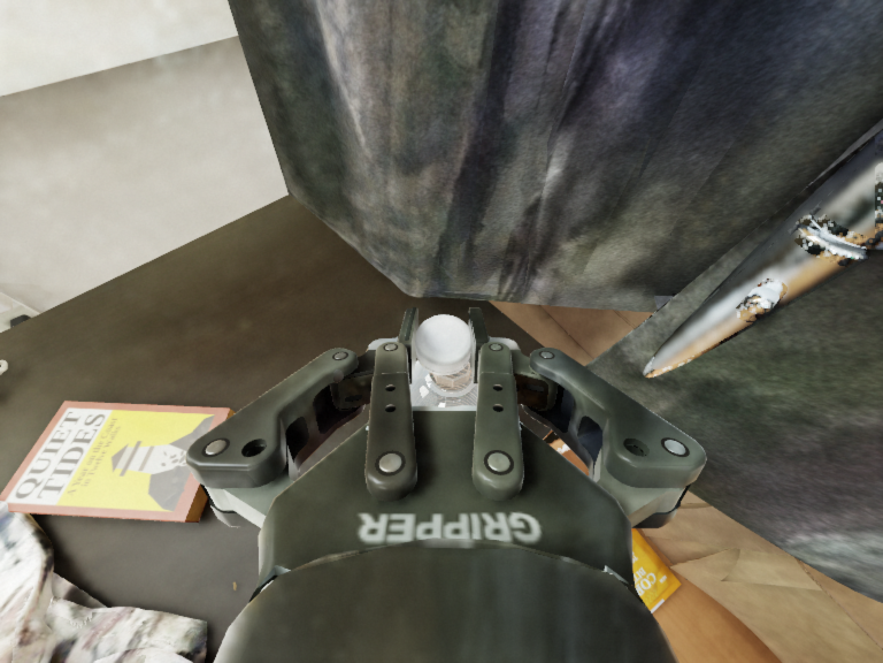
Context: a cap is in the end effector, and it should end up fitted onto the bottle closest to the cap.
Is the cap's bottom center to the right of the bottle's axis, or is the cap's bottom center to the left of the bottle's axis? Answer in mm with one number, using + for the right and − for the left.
-4.1

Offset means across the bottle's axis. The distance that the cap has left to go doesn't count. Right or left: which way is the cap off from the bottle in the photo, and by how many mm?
Left, 4.1 mm

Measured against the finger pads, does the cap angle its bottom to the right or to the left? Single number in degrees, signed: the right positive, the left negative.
-1

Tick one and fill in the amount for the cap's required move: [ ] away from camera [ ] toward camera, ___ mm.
Toward camera, 2.3 mm

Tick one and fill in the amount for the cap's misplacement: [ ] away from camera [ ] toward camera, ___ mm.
Away from camera, 2.3 mm
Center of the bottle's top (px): (451, 360)
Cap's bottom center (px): (443, 349)
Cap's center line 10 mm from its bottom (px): (444, 339)
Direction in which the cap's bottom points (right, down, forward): [-0.01, 0.53, 0.85]
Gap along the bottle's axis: 7.9 mm
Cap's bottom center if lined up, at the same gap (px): (451, 354)
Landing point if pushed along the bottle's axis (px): (443, 356)
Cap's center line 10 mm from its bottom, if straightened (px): (443, 340)
